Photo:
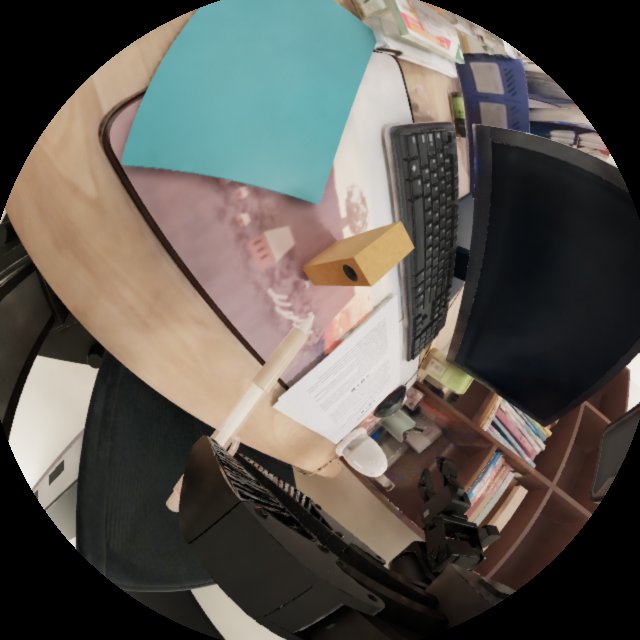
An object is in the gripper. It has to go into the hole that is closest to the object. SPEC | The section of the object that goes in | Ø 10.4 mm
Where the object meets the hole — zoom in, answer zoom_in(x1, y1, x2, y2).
zoom_in(210, 230, 380, 400)
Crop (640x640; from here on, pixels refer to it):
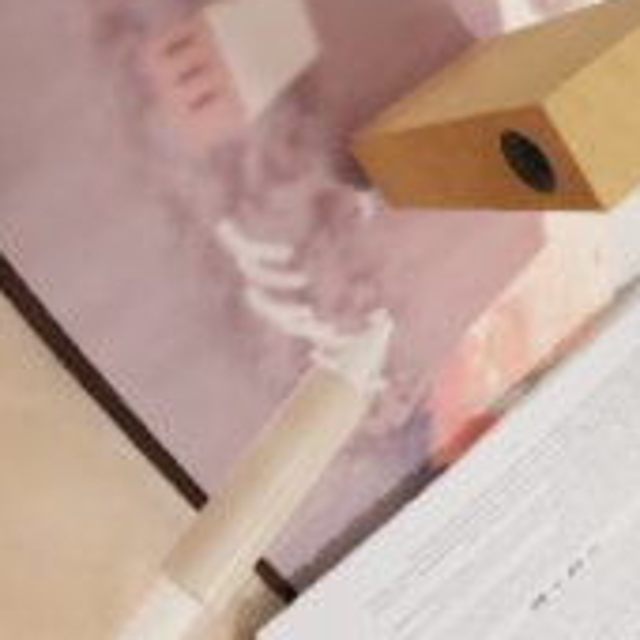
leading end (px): (388, 322)
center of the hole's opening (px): (527, 162)
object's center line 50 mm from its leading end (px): (191, 586)
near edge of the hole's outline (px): (539, 151)
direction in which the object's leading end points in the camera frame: [0.52, -0.72, 0.47]
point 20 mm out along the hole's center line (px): (439, 235)
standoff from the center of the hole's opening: 35.2 mm
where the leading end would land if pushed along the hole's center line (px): (546, 188)
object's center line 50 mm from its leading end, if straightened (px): (141, 536)

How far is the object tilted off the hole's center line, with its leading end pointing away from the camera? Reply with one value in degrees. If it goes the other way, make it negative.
16

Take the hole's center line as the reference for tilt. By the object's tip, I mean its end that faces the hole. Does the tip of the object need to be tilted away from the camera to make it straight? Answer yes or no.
no

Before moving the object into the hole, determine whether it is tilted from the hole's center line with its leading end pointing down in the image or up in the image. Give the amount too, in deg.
up, 11°

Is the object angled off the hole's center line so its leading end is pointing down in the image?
no

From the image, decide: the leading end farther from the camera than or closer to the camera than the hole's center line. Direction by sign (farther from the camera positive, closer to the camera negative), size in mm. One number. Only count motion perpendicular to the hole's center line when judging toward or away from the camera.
1.0
